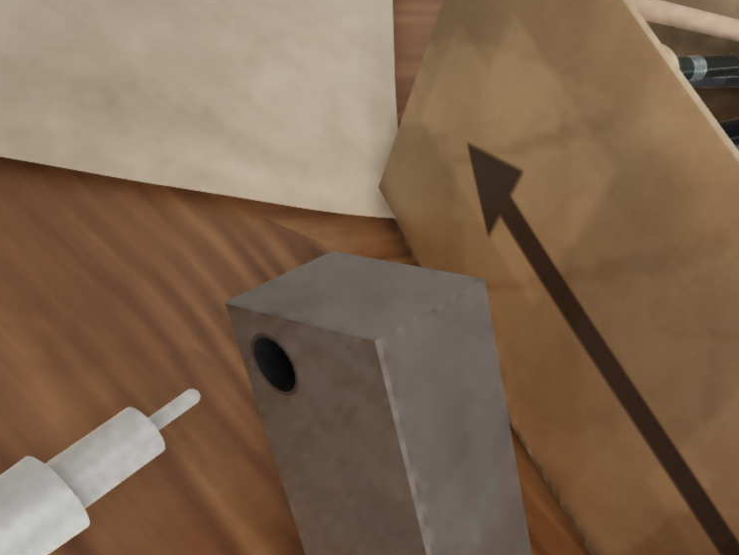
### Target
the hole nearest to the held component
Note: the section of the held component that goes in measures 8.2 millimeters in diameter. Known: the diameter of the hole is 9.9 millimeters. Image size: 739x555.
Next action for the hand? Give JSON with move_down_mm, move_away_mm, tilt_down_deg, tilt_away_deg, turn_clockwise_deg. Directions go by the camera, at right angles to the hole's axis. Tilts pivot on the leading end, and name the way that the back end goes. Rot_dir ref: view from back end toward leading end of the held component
{"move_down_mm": 1.9, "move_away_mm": -3.2, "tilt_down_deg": -7, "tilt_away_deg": -3, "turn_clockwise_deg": 0}
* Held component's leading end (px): (198, 392)
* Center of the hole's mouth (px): (274, 364)
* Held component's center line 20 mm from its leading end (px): (89, 469)
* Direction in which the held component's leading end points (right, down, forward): [0.55, -0.57, 0.60]
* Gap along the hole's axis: 12.2 mm
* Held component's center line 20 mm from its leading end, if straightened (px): (80, 454)
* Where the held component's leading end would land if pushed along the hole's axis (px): (260, 359)
